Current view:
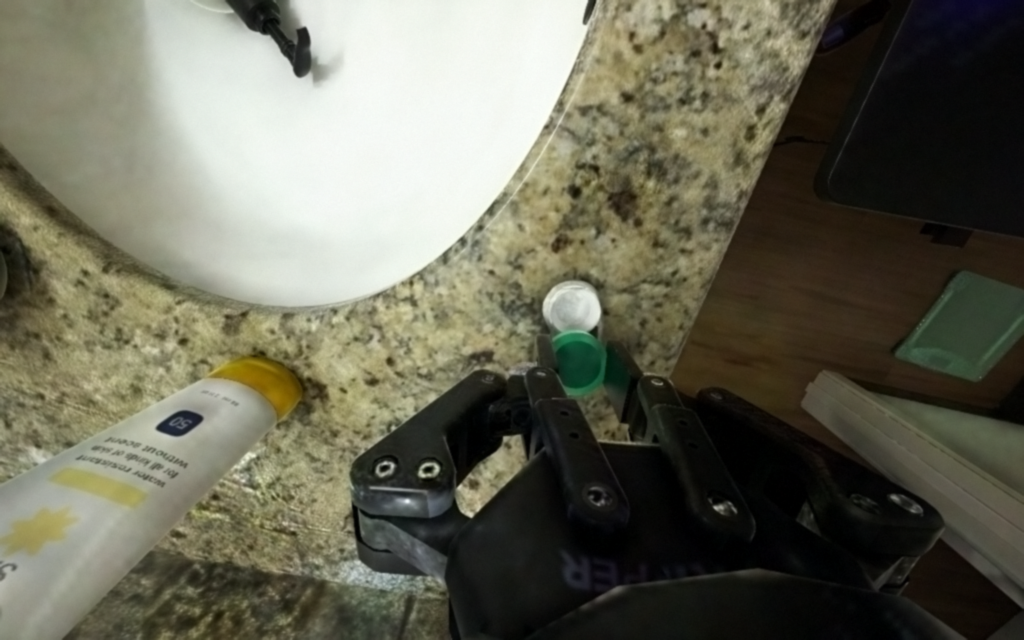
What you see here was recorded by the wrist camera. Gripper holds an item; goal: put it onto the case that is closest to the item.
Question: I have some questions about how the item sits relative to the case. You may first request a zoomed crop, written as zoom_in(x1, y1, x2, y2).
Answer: zoom_in(440, 240, 650, 450)
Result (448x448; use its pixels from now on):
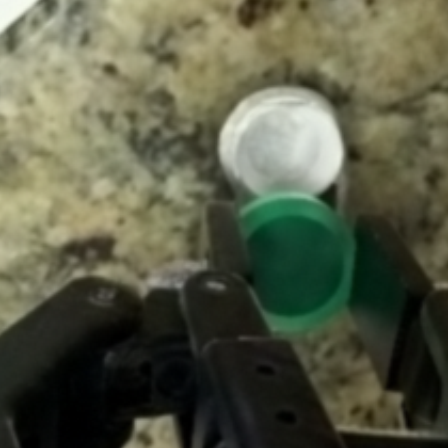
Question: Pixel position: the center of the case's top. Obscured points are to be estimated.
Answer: (287, 156)
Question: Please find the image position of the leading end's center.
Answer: (284, 255)
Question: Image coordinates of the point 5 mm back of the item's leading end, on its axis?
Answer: (288, 261)
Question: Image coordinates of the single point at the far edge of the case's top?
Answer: (302, 204)
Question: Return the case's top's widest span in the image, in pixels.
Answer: 111
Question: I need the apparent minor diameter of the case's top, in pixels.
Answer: 102
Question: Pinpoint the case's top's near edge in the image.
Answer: (271, 105)
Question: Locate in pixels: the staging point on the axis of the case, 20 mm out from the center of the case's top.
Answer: (299, 188)
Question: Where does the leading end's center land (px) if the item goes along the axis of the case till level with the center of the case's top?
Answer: (277, 230)
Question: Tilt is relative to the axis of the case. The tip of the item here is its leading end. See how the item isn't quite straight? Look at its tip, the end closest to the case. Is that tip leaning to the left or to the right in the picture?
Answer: Left
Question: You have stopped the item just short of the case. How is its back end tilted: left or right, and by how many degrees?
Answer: Right, 6°
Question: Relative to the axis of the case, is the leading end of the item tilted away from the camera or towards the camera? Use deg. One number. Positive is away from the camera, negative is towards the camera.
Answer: 12
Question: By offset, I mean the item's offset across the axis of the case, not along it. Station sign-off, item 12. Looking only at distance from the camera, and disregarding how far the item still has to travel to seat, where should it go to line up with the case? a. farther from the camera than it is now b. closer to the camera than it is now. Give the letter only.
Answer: b
